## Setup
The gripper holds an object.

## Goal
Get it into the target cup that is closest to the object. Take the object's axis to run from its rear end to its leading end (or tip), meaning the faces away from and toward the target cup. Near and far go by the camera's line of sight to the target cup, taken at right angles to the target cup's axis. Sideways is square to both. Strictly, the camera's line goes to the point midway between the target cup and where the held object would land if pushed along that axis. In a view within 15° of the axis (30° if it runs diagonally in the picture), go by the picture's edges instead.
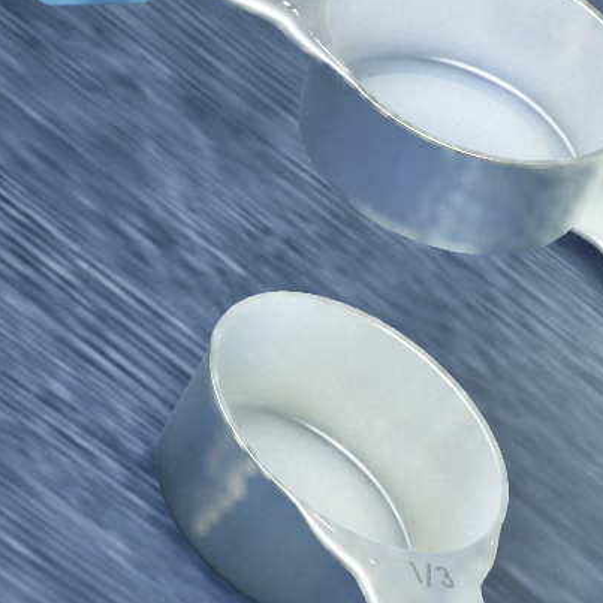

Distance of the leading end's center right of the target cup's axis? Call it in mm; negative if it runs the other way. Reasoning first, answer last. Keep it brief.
Leading end at (441, 156), target cup at (361, 421)
Gap along the axis ≈ 57.5 mm
Pushed straight in, it lands at (279, 365)
Its miss has a component of 99.4 px left
Scale that way ≈ 5.31 px/mm
Offset = 99.4 / 5.31 = 18.7 mm
Answer: -18.7

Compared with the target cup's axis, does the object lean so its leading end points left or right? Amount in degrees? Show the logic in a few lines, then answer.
Leading end at (441, 156)
20 mm back along its center line: (475, 71)
If it were straight, that would be at (501, 78)
The difference has a component of 24.8 px left
At about 5.67 px/mm, that's 24.8 / 5.67 = 4.4 mm
Its rear end leans asin(4.4 / 20) = 13° that way, so its leading end points right
Answer: Right, 13°

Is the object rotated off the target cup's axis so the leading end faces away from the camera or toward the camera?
Away
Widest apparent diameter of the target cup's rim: 331 px
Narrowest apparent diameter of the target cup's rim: 186 px
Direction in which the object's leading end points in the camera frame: [-0.30, 0.70, 0.64]
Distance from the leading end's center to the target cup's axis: 18.9 mm
